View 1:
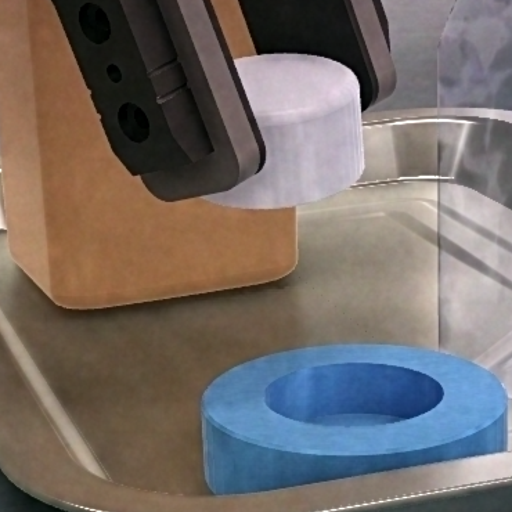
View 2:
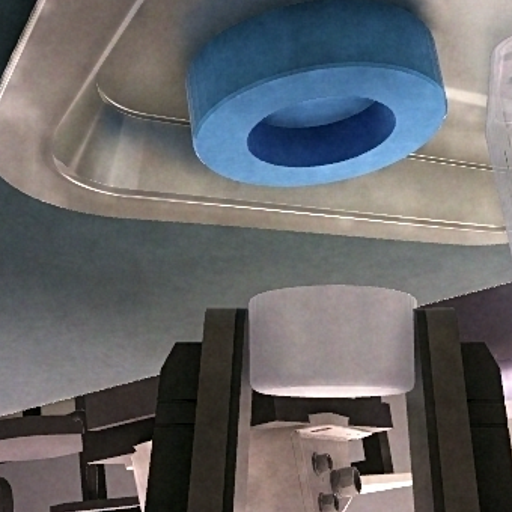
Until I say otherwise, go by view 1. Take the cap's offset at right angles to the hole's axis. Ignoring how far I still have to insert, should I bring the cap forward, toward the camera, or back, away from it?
I should bring it forward.
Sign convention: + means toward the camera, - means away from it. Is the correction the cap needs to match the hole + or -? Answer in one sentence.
The correction is +.
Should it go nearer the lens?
Yes
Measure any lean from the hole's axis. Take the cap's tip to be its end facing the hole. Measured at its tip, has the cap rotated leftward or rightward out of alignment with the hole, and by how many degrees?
Rightward, 2°
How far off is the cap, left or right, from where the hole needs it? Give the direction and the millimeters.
11.8 mm left
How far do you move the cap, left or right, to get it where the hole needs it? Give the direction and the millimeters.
11.8 mm right
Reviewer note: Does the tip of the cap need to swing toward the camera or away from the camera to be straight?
The tip needs to swing 10° toward the camera.
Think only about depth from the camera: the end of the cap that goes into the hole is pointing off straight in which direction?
Away from the camera
